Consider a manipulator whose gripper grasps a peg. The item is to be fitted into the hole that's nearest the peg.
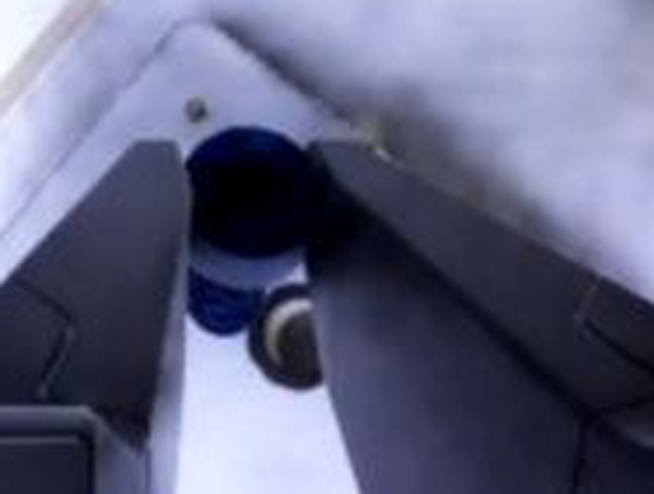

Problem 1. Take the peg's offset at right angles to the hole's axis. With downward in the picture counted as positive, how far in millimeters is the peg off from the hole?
-1.8 mm
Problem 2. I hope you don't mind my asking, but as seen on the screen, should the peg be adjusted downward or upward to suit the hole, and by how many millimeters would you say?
Downward, 1.8 mm
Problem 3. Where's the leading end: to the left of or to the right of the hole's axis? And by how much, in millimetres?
5.6 mm left
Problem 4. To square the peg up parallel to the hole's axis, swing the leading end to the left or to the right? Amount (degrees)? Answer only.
16.8 degrees right
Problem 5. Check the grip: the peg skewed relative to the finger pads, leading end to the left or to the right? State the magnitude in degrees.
0.5 degrees right
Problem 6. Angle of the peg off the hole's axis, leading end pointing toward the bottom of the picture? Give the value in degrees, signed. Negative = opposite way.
+10.2
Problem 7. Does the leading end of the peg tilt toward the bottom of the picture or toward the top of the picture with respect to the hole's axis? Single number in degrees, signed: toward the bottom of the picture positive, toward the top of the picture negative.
+10.2
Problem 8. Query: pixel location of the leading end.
(221, 300)
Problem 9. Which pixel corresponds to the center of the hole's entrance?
(299, 335)
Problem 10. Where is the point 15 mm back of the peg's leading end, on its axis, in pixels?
(233, 250)
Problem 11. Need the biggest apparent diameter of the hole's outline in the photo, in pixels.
75
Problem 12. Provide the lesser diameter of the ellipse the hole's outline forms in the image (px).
72
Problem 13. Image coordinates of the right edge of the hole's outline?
(336, 334)
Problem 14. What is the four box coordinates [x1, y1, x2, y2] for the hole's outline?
[263, 298, 336, 373]
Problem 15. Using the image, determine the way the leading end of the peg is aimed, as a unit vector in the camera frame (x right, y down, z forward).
[-0.01, 0.51, 0.86]
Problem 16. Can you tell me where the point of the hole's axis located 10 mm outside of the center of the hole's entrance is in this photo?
(286, 325)
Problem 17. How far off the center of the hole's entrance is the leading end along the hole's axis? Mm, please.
Hard to tell when looking along the axis: roughly 14 to 30 mm. A look from the side would help.
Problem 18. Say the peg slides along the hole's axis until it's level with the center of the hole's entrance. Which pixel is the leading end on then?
(253, 321)
